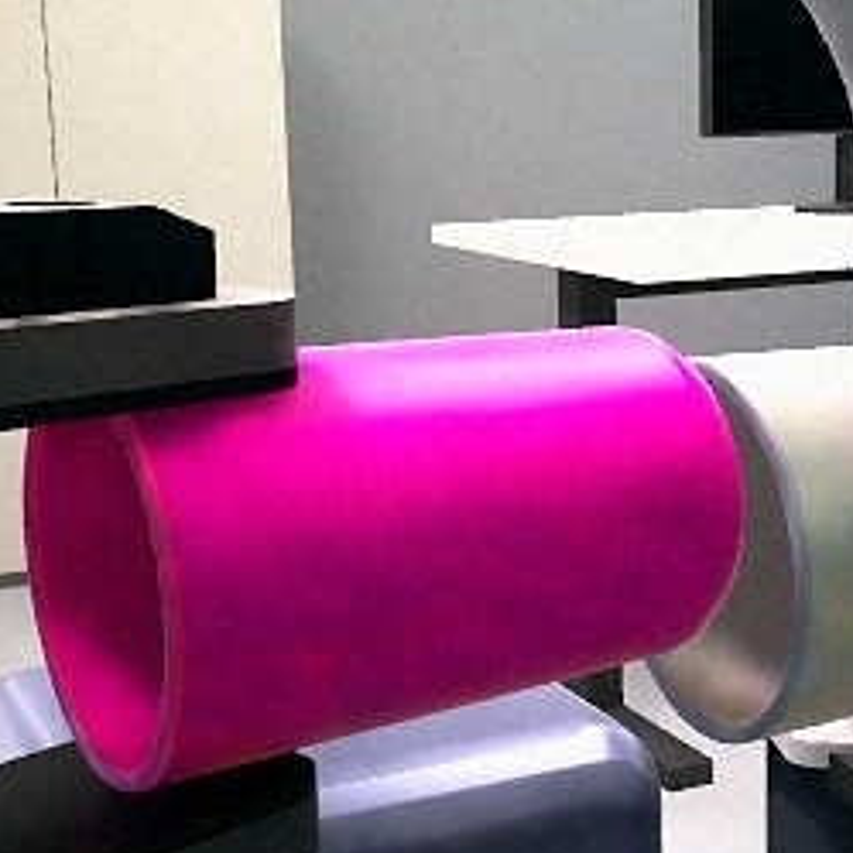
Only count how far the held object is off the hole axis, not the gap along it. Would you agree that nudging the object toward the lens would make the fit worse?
Yes

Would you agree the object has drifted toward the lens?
Yes

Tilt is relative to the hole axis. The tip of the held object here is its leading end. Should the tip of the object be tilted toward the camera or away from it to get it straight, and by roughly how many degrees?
Toward the camera, 7°

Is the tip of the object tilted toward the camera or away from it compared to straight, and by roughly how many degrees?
Away from the camera, 7°

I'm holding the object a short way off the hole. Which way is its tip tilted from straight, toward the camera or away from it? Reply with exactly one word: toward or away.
away

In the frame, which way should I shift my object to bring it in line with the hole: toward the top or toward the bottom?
bottom

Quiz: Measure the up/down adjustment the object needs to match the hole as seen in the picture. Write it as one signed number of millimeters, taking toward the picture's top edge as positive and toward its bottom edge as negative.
-7 mm

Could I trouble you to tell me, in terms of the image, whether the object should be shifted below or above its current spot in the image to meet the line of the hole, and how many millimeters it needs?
Below, 7 mm
